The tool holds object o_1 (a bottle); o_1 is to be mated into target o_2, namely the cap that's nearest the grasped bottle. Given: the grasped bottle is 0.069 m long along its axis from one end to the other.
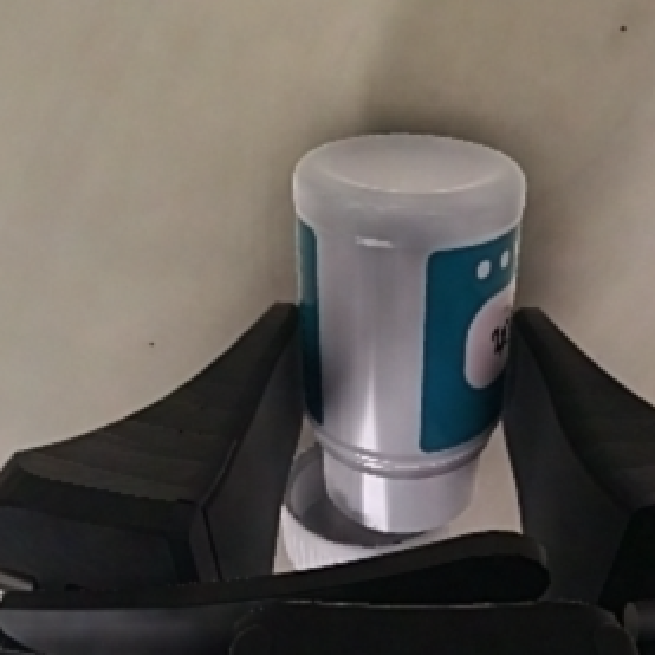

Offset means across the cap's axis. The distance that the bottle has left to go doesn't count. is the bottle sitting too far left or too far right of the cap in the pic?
too far right
